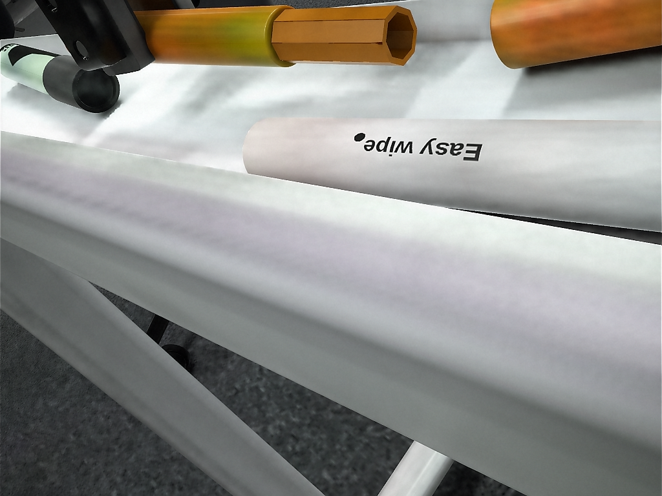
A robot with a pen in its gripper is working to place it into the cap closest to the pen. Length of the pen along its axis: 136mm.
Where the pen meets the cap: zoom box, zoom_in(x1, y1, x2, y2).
zoom_in(190, 0, 600, 410)
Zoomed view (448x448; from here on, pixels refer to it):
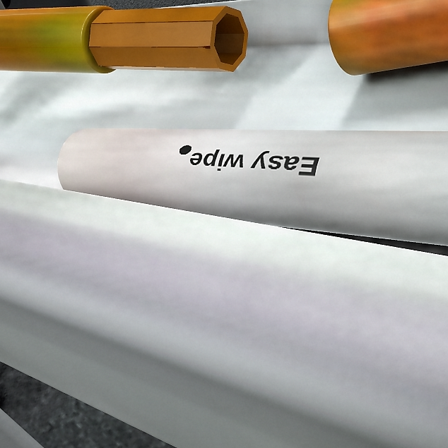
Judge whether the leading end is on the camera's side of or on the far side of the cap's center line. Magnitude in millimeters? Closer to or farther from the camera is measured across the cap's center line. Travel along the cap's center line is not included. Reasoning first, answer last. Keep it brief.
Leading end at (229, 39), cap at (349, 32)
Gap along the axis ≈ 27.1 mm
Pushed straight in, it lands at (341, 16)
Its miss has a component of 5.5 px towards the camera
Scale that way ≈ 2.69 px/mm
Offset = 5.5 / 2.69 = 2.0 mm
=> Camera's side, 2.0 mm
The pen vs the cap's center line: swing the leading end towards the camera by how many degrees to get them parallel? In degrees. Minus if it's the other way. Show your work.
Leading end at (229, 39)
50 mm back along its center line: (67, 40)
If it were straight, that would be at (72, 71)
The difference has a component of 0.0 px away from the camera
At about 2.95 px/mm, that's 0.0 / 2.95 = 0.0 mm
Its tail end leans asin(0.0 / 50) = 0° that way
=> 0
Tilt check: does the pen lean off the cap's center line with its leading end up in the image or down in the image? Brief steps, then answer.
Leading end at (229, 39)
50 mm back along its center line: (67, 40)
If it were straight, that would be at (72, 71)
The difference has a component of 31.6 px up in the image
At about 4.14 px/mm, that's 31.6 / 4.14 = 7.6 mm
Its tail end leans asin(7.6 / 50) = 9° that way, so its leading end points down in the image
=> Down
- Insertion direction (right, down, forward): [0.73, 0.02, -0.68]
